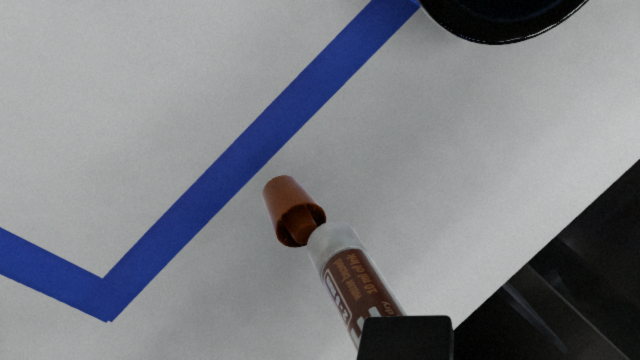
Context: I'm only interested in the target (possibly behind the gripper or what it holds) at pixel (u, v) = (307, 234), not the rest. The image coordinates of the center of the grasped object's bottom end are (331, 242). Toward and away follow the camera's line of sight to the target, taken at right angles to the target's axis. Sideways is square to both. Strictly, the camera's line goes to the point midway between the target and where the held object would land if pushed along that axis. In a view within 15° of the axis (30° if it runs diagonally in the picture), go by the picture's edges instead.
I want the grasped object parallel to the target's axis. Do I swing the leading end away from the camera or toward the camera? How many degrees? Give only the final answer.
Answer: toward, 6°
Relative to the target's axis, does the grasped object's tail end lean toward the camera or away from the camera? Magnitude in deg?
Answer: toward, 6°
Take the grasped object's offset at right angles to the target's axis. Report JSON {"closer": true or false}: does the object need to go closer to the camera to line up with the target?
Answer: {"closer": true}
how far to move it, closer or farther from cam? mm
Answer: closer, 6.2 mm
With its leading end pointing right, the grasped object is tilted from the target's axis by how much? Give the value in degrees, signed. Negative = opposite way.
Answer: 2
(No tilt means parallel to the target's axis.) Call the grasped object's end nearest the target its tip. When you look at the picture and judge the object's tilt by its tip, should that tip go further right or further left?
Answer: The tip should go further left.
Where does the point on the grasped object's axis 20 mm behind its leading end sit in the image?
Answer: (351, 277)
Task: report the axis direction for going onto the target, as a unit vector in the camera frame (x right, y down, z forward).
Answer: [-0.36, -0.50, 0.79]
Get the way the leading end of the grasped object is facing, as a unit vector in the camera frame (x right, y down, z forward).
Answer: [-0.29, -0.45, 0.85]
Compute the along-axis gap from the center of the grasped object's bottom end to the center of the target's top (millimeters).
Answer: 3.1 mm
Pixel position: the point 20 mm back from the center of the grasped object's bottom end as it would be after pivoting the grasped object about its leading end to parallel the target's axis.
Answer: (355, 279)
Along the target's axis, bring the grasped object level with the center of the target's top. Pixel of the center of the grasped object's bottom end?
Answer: (328, 237)
